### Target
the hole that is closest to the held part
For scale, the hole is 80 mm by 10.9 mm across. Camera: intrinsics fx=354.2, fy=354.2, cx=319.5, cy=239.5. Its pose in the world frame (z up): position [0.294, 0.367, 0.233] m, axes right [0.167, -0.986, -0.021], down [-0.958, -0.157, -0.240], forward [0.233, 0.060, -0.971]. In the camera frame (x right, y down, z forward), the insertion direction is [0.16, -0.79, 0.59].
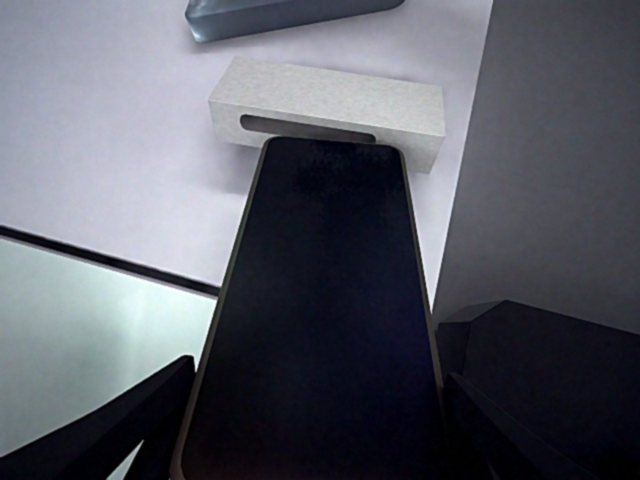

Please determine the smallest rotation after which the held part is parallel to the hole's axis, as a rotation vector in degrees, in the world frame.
[-2, -5, -5]
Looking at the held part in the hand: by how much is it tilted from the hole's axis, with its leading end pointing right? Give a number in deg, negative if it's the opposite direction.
-5
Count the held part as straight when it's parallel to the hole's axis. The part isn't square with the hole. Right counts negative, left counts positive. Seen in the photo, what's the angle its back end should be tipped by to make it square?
5°
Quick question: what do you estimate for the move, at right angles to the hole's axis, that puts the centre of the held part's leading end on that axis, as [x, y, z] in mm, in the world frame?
[-0.3, 16.8, -0.7]
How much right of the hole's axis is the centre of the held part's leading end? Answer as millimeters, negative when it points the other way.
16.5
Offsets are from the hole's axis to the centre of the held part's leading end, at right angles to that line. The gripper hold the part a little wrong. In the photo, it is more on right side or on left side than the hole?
Right side
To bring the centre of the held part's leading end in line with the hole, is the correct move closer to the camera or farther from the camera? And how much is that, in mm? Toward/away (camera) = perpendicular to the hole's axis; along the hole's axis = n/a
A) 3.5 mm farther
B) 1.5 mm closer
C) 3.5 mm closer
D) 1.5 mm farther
A
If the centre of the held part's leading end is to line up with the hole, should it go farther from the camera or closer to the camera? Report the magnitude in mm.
3.5 mm farther
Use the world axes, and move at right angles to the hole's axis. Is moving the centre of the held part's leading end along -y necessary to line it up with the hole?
no
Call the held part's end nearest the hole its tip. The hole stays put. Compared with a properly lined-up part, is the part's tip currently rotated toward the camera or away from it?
The tip is rotated 6° away from the camera.
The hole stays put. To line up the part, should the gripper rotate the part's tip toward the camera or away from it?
Rotate the tip 6° toward the camera.
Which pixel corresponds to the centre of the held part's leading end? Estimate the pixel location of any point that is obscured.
(334,144)
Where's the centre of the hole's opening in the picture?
(307,131)
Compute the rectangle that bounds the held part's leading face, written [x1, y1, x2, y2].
[274, 133, 395, 154]
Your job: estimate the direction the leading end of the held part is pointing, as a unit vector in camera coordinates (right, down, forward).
[0.06, -0.74, 0.67]
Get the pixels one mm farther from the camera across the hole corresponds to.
1.4
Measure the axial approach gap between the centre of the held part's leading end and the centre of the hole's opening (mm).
8.4
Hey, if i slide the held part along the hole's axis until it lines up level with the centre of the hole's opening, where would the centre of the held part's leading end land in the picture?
(336,134)
